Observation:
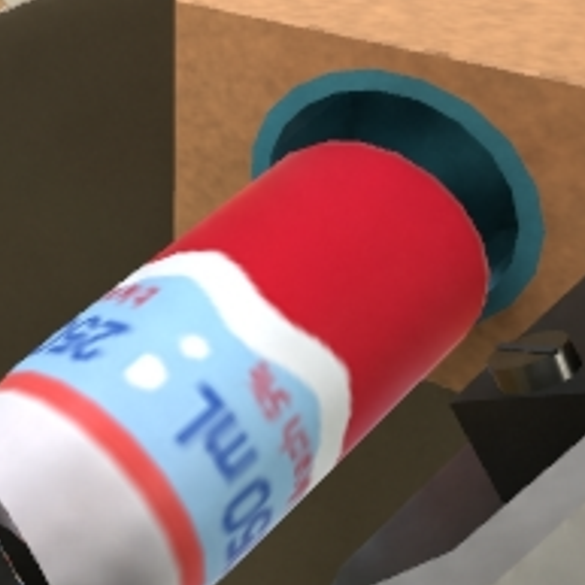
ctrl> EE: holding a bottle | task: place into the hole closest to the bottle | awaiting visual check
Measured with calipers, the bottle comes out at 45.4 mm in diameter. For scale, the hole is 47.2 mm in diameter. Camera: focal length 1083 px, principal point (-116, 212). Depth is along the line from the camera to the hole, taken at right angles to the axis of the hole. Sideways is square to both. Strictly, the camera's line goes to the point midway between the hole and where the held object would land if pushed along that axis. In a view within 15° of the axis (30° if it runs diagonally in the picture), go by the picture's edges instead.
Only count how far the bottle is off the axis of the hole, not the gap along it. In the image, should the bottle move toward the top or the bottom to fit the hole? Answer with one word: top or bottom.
top

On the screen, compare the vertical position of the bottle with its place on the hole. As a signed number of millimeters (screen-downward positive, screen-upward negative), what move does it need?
-3.7 mm

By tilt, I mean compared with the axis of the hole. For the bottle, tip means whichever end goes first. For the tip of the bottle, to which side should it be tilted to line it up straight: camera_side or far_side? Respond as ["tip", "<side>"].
["tip", "far_side"]

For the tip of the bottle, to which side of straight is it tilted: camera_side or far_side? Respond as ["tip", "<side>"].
["tip", "camera_side"]

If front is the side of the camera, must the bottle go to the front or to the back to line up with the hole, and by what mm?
To the front, 4.9 mm.
